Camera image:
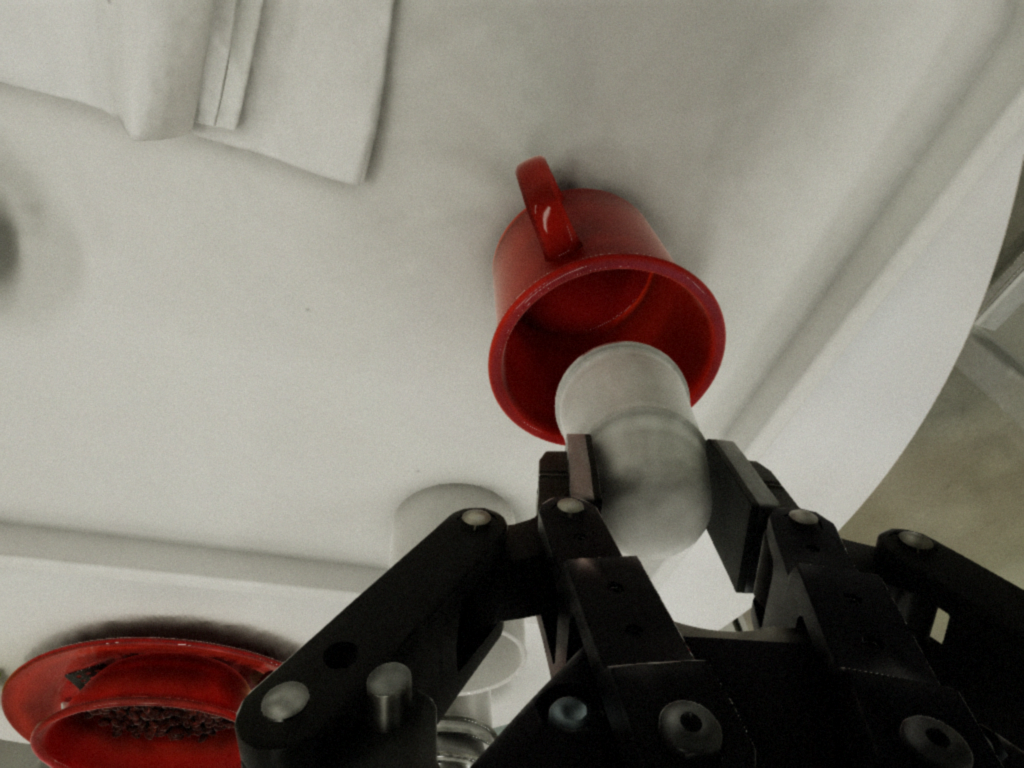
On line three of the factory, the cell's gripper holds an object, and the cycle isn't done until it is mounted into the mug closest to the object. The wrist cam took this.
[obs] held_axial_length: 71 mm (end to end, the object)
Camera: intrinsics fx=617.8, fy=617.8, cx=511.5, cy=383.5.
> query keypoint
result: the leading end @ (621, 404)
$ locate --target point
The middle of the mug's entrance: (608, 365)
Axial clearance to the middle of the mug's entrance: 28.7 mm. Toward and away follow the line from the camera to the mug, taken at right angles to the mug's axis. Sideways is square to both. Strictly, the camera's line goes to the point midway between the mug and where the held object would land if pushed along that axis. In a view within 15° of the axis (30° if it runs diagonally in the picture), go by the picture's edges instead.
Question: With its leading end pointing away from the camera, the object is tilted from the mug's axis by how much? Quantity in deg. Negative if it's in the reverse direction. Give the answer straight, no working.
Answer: 19.7
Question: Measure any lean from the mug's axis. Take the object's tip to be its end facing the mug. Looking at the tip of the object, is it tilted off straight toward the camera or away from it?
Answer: Away
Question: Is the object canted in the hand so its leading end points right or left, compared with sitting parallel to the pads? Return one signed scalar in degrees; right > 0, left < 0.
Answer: 0.1
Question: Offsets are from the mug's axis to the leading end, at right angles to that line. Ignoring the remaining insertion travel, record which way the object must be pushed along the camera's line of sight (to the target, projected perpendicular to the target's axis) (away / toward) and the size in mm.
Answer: Away, 5 mm
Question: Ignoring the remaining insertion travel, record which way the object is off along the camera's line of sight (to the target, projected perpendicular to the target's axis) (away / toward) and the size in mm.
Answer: Toward, 5 mm
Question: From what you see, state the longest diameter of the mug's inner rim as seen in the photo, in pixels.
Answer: 218
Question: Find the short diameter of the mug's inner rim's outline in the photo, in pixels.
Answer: 167
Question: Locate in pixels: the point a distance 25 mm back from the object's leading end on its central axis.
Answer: (631, 435)
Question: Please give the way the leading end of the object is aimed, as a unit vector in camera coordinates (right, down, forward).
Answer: [0.04, -0.34, 0.94]
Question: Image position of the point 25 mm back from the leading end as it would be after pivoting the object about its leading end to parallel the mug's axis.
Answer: (638, 456)
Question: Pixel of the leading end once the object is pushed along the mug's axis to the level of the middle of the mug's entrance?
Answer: (605, 355)
